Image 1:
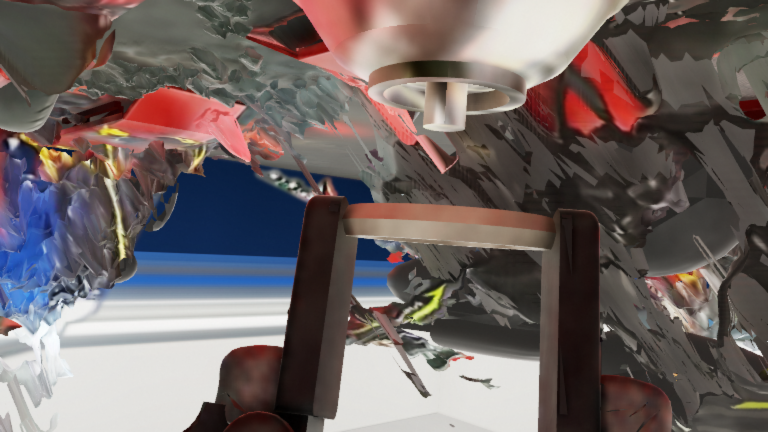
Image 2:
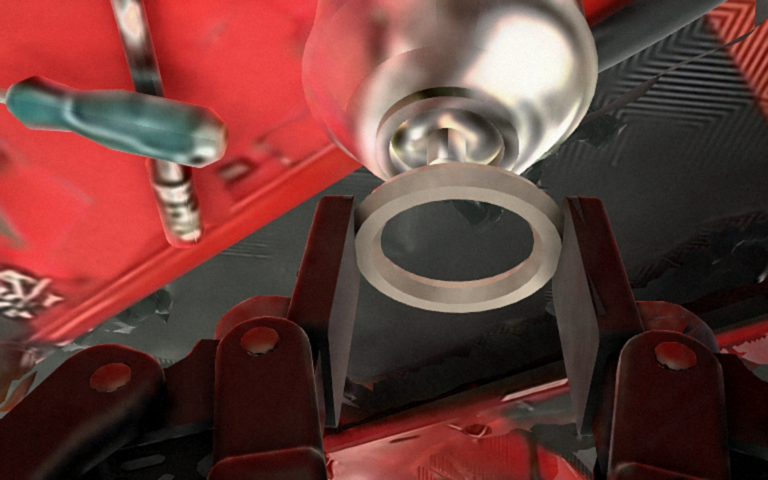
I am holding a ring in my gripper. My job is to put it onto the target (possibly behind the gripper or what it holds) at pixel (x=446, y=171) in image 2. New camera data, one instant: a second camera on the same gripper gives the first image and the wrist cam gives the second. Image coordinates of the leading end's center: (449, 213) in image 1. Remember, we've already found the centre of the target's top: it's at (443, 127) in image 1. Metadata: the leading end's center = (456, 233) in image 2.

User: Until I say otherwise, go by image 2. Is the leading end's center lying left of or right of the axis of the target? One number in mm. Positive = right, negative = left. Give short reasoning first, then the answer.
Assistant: Leading end at (456, 233), target at (446, 171)
Gap along the axis ≈ 16.4 mm
Pushed straight on, it lands at (456, 169)
Its miss has a component of 10.0 px right
Scale that way ≈ 4.92 px/mm
Offset = 10.0 / 4.92 = 2.0 mm
Answer: +2.0
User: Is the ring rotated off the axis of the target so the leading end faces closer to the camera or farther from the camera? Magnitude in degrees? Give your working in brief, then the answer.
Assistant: If it were straight, the ring would be seen about 52° from end-on
It's seen about 51° from end-on
Its tail end leans 52 - 51 = 1° closer to the camera, so its leading end points farther from the camera
Answer: 1 deg farther
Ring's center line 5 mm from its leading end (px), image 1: (447, 240)
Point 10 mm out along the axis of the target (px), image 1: (440, 179)
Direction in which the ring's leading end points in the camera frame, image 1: [0.07, -1.00, 0.06]
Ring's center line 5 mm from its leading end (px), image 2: (456, 254)
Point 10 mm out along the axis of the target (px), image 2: (446, 208)
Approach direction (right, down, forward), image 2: [0.06, -0.79, 0.61]
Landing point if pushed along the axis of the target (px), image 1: (454, 127)
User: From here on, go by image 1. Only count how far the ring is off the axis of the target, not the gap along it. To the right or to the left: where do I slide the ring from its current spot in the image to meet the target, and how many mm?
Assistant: To the left, 2.0 mm
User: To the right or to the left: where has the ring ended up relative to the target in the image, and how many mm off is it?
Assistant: To the right, 2.0 mm
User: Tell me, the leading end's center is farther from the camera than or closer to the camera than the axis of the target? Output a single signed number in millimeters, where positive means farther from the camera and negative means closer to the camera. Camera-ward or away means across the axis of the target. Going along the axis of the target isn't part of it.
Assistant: -0.5
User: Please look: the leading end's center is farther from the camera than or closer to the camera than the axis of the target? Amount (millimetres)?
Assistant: 0.5 mm closer
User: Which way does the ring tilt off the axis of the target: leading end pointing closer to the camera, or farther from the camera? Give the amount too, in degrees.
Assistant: 1 deg farther
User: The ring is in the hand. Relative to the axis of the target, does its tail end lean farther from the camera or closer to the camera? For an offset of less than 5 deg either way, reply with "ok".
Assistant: ok
